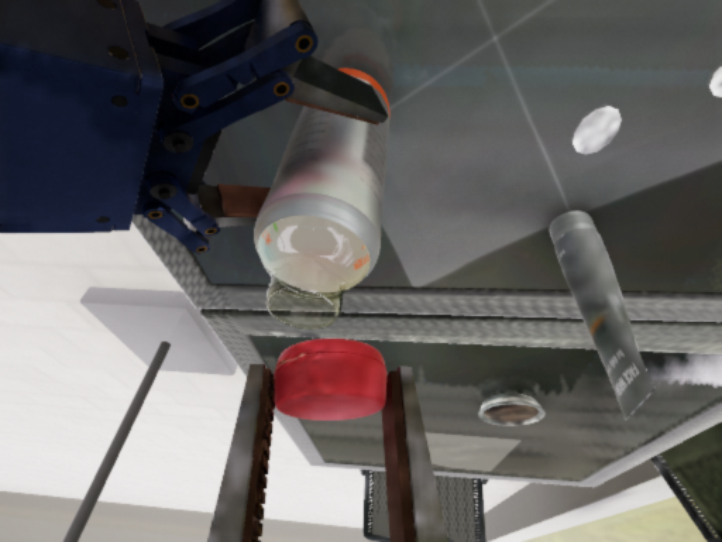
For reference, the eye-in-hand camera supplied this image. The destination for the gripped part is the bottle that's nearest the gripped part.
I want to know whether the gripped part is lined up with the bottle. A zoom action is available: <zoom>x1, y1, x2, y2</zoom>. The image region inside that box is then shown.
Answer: <zoom>250, 270, 490, 510</zoom>
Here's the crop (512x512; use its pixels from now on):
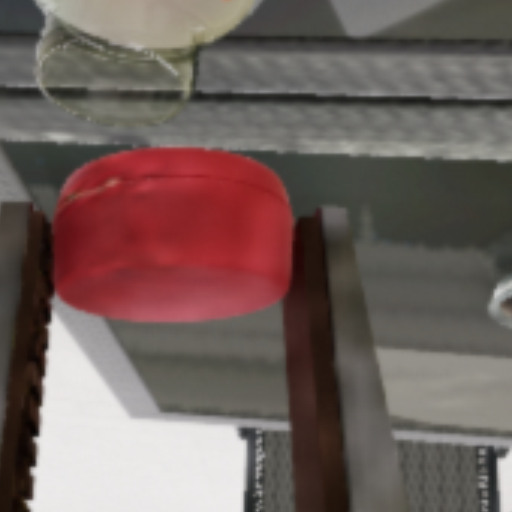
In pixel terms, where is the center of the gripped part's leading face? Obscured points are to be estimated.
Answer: (174, 188)
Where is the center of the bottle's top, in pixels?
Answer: (112, 86)
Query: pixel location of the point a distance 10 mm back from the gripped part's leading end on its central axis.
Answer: (173, 247)
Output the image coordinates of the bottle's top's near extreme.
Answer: (117, 41)
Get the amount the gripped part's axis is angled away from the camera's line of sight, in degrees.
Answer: 69°
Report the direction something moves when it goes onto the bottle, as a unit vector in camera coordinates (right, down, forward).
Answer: [0.09, -0.76, 0.64]
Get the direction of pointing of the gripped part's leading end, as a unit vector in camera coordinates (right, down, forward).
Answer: [-0.03, -0.82, 0.57]
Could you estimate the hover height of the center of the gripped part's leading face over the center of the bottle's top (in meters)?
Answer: 0.0213 m
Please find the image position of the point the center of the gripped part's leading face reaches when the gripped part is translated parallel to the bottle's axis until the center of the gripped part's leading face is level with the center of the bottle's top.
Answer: (190, 85)
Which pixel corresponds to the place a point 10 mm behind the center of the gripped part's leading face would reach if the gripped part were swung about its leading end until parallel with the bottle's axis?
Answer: (166, 244)
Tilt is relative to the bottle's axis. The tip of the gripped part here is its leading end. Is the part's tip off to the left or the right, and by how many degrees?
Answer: The left, 8°
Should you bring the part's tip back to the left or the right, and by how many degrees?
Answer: The right, 8°
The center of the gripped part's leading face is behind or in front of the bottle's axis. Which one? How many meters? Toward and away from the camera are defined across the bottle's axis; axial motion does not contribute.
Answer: In front, 0.0053 m
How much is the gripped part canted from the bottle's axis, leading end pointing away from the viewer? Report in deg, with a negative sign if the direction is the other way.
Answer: -4
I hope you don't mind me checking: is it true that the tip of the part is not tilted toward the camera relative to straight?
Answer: No
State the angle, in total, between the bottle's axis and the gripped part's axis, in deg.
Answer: 9°
